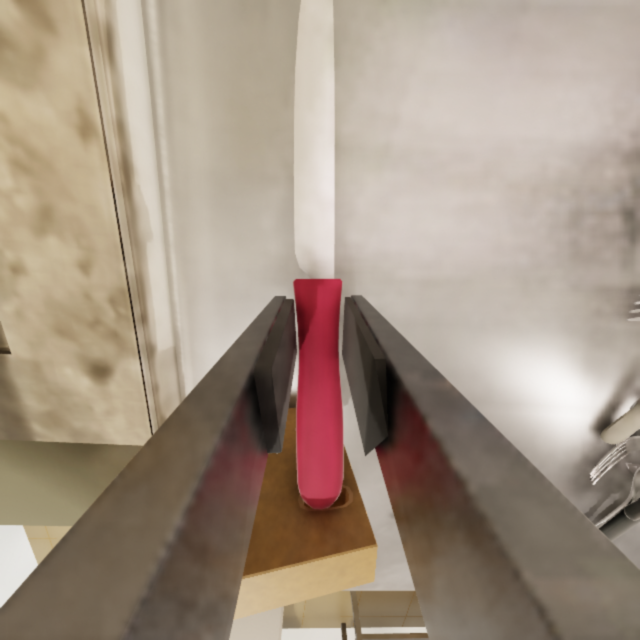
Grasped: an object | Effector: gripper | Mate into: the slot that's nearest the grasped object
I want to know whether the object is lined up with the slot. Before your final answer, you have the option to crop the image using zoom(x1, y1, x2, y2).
zoom(190, 340, 430, 580)
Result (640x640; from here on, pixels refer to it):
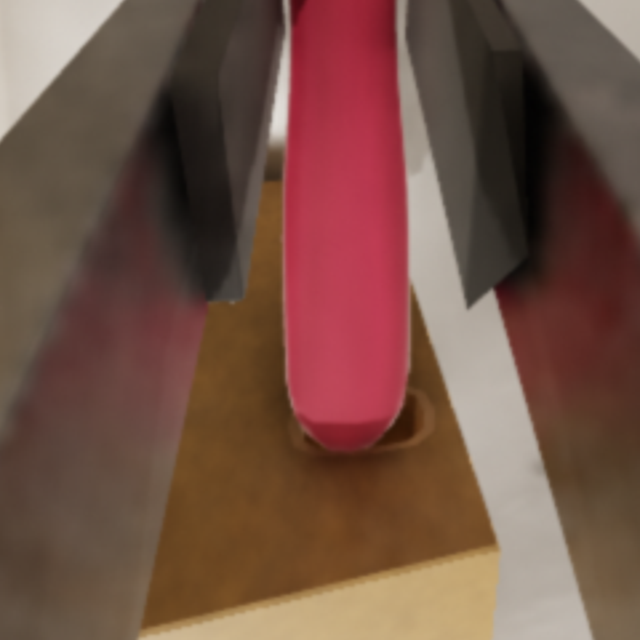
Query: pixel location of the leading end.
(349, 437)
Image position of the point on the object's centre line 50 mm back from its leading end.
(347, 170)
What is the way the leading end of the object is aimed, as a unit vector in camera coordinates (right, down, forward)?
[0.01, 0.98, 0.18]
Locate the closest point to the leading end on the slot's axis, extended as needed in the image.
(362, 413)
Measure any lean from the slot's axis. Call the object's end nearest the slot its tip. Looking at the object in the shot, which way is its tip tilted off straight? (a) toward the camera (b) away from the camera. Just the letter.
a
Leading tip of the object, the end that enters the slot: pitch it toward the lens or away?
Away
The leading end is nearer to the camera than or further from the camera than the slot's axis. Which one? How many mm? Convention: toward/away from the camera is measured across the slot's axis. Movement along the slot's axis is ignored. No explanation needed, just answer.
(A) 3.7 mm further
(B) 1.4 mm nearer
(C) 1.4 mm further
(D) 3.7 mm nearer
D
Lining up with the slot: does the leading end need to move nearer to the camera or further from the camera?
Further
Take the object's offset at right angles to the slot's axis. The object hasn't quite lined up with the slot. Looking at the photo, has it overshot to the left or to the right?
It has overshot to the left.
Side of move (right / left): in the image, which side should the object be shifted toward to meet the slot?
Right
